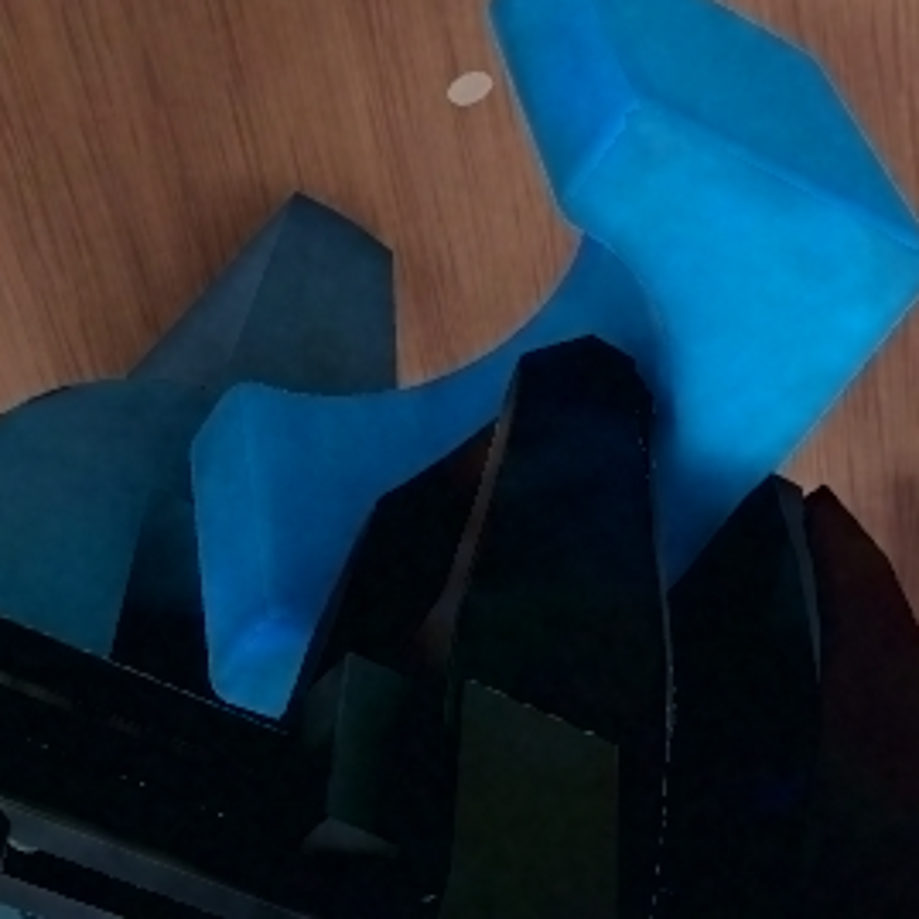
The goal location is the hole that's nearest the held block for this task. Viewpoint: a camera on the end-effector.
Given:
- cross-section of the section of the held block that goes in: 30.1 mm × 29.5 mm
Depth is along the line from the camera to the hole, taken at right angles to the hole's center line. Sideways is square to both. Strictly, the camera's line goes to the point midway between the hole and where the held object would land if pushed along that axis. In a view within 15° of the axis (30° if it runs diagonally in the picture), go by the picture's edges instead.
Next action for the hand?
Tilt the held block's tail end 9 degrees down in the image and 7 degrees towards the camera, pivoting on its leading end. Twist it 8 degrees clockwise, as seen from its tail end. Move the held block 0.9 mm down in the image and 5.3 mm towards the camera. Then push it straight in.

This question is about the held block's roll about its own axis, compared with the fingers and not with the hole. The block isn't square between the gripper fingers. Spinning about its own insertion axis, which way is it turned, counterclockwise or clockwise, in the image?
counterclockwise

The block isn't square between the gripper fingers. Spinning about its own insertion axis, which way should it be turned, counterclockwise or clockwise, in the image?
clockwise

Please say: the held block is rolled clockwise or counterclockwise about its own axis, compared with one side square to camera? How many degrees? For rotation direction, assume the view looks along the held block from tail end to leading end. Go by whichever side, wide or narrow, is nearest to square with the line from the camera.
31 degrees counterclockwise

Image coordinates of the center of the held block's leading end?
[342, 623]

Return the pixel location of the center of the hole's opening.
[276, 697]

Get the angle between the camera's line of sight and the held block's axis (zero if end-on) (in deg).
57

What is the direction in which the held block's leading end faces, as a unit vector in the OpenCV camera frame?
[-0.57, 0.74, 0.36]

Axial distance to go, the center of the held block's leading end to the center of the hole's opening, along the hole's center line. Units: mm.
6.1 mm

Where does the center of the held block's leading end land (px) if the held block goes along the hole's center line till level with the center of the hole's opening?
[300, 660]
